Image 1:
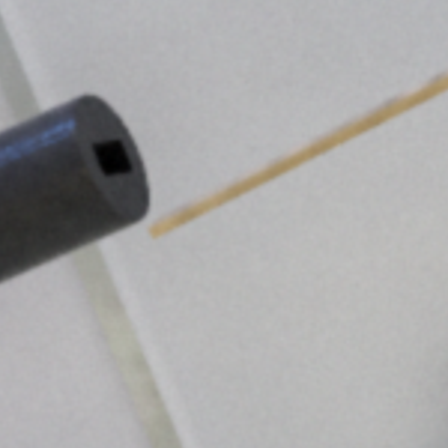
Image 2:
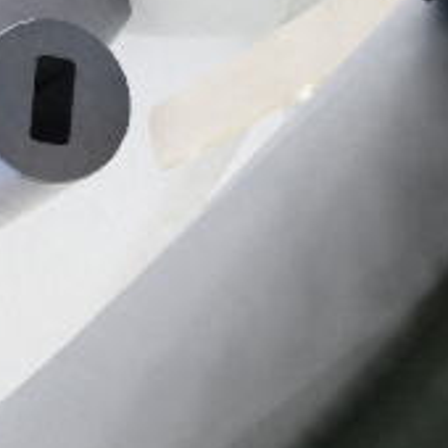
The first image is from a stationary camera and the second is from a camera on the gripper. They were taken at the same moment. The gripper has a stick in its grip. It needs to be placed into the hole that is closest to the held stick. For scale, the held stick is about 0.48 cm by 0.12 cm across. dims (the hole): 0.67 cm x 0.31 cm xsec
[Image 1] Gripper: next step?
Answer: Tilt the stick's tail end 3° down in the image, pivoting on its leading end. Roll it 13° clockwise, as seen from its tail end. Move the stick 7 mm up in the image and 3 mm farther from the camera. Then guide it straight in.
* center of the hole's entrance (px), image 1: (112, 157)
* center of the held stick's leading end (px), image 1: (156, 227)
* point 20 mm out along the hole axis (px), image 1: (302, 73)
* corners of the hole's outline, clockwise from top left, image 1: (91, 143), (120, 139), (133, 171), (104, 176)
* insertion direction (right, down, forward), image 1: [-0.87, 0.38, 0.31]
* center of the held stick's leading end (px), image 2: (158, 140)
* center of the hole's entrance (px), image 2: (52, 100)
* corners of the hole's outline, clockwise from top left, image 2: (36, 53), (76, 60), (69, 147), (28, 140)
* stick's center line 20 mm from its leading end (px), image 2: (248, 87)
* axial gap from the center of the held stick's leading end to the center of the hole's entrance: 2 mm
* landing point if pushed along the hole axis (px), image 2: (146, 147)
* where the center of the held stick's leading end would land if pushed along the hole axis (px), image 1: (133, 238)

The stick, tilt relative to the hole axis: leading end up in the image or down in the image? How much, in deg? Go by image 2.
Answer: 2° up

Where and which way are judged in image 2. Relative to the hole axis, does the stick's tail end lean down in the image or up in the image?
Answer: down
